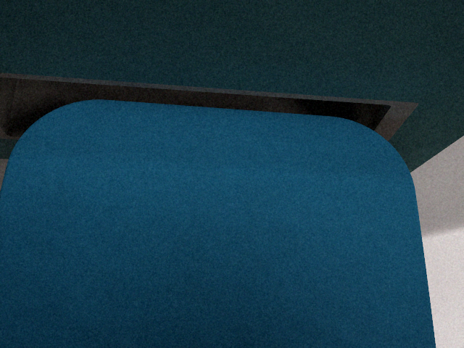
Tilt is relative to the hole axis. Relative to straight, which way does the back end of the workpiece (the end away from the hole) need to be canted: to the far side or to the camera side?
Far side
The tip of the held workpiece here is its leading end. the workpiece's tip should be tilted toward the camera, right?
yes
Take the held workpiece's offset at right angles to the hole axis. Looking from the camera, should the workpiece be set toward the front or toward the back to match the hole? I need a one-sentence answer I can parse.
It should be set toward the front.
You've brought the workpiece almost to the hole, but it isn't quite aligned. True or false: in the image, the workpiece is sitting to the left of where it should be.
False
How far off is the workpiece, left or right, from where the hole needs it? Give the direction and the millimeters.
5 mm right
